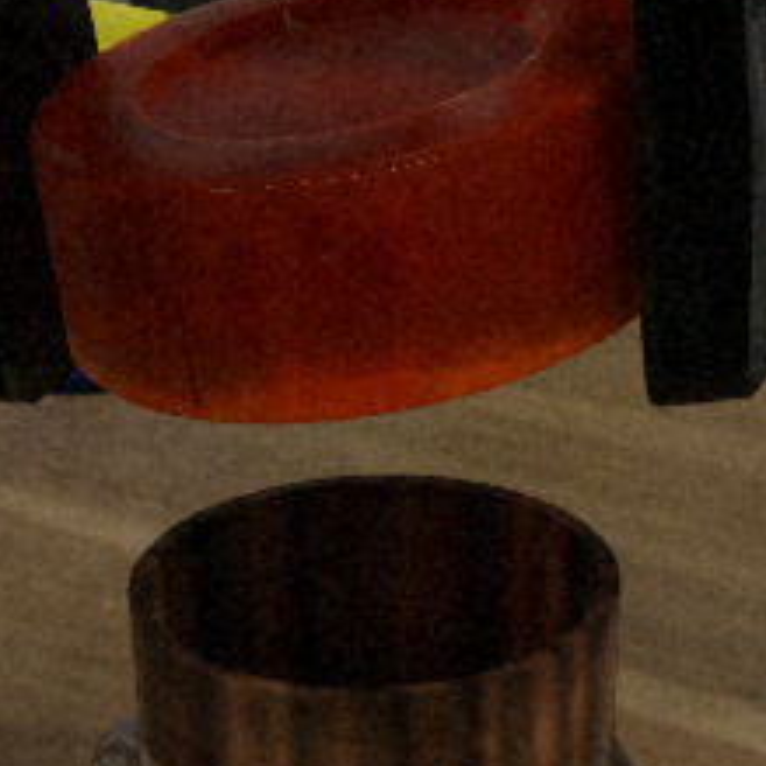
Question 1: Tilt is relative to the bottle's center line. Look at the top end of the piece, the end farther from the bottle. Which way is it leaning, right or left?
Left
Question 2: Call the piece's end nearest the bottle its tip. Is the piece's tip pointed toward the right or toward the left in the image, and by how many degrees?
Toward the right, 7°
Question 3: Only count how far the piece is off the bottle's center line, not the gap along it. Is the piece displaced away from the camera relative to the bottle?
Yes
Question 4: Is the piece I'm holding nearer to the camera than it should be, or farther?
It's farther than it should be.
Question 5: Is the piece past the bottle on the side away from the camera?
Yes
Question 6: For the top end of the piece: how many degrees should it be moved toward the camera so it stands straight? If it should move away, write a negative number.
-3°
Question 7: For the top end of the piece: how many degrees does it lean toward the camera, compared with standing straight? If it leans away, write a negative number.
+3°
